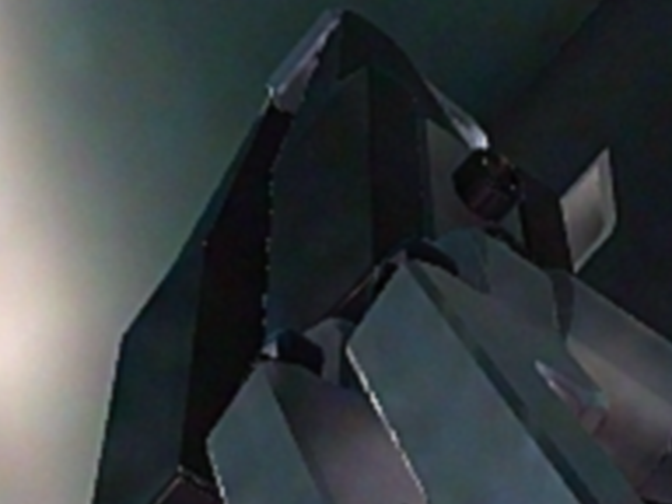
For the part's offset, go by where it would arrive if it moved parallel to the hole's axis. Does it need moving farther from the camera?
Yes.

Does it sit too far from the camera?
No.

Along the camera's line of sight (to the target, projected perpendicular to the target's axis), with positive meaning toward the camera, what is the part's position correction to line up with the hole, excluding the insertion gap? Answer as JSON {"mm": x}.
{"mm": -2}

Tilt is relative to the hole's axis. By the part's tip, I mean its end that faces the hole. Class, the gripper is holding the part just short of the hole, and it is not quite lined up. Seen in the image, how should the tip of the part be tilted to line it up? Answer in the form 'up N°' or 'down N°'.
up 4°

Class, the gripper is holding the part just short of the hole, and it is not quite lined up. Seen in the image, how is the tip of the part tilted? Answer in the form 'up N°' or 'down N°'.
down 4°
